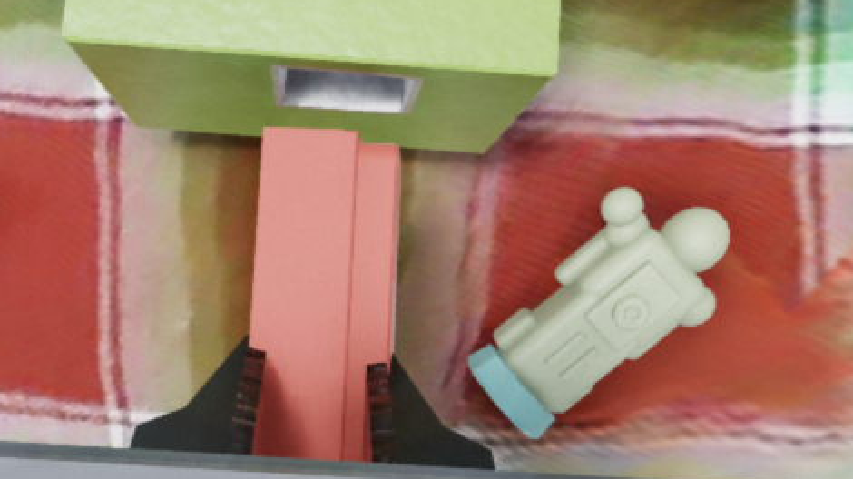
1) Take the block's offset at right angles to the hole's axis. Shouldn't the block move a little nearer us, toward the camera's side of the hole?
No
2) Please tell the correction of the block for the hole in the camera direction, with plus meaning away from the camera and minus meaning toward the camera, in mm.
+10.0 mm
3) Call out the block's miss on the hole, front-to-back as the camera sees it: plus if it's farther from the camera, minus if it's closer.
-10.0 mm
